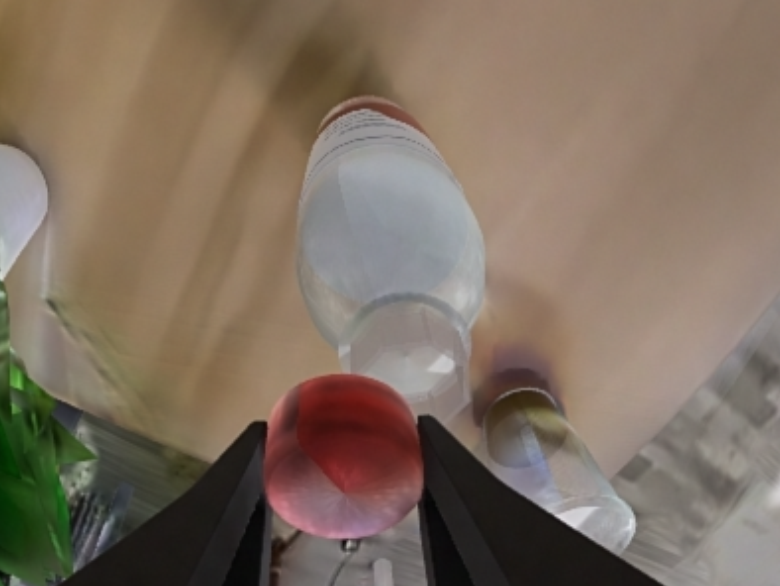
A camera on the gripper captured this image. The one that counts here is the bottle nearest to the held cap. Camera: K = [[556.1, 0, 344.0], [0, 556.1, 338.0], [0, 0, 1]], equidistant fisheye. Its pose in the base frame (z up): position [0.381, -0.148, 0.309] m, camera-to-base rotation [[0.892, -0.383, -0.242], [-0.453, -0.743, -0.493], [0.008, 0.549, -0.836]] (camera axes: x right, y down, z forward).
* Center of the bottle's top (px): (411, 391)
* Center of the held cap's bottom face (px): (342, 434)
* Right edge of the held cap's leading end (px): (418, 426)
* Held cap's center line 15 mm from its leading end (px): (344, 485)
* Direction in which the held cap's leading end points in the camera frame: [-0.03, -0.54, 0.84]
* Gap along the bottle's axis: 5 mm
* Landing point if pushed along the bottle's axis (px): (342, 417)
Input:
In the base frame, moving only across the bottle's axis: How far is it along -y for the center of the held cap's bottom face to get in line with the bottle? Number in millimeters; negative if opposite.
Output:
0
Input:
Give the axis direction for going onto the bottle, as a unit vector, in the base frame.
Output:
[0.00, 0.00, -1.00]
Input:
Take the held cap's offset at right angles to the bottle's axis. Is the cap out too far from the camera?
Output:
Yes
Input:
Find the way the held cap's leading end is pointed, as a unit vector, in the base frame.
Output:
[-0.02, 0.00, -1.00]
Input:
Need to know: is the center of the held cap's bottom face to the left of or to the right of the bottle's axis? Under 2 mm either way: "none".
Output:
Left
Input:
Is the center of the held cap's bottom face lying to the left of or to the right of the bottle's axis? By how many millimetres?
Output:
Left, 16 mm
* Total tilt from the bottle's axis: 1°
